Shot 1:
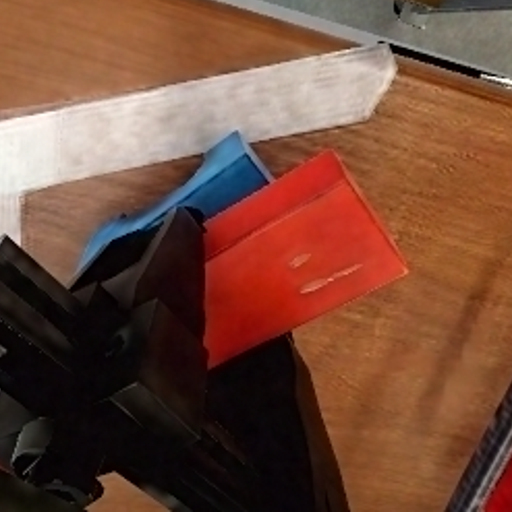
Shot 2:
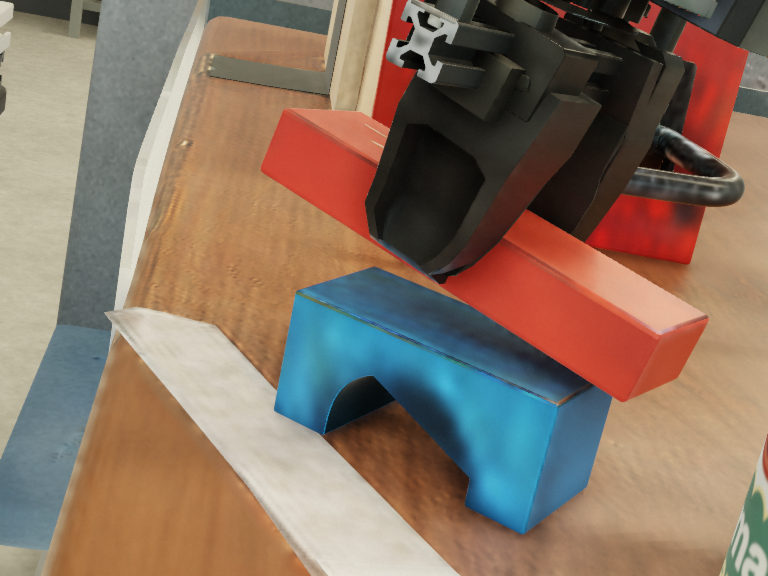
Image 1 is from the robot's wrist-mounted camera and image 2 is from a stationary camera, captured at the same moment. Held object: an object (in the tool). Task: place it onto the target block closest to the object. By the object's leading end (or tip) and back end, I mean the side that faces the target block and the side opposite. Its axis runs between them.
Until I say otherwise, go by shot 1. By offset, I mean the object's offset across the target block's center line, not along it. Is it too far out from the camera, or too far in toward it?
Too far out from the camera, 1 mm.
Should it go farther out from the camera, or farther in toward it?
Farther in toward the camera, 1 mm.
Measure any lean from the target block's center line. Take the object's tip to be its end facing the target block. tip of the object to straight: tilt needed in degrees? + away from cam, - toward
+10°
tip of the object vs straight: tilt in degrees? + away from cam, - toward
-10°
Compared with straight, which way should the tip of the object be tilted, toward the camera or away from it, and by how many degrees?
Away from the camera, 10°
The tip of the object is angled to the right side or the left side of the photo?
It is angled to the right side.
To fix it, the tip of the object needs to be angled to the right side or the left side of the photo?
It needs to be angled to the left side.
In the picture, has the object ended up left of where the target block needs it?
No
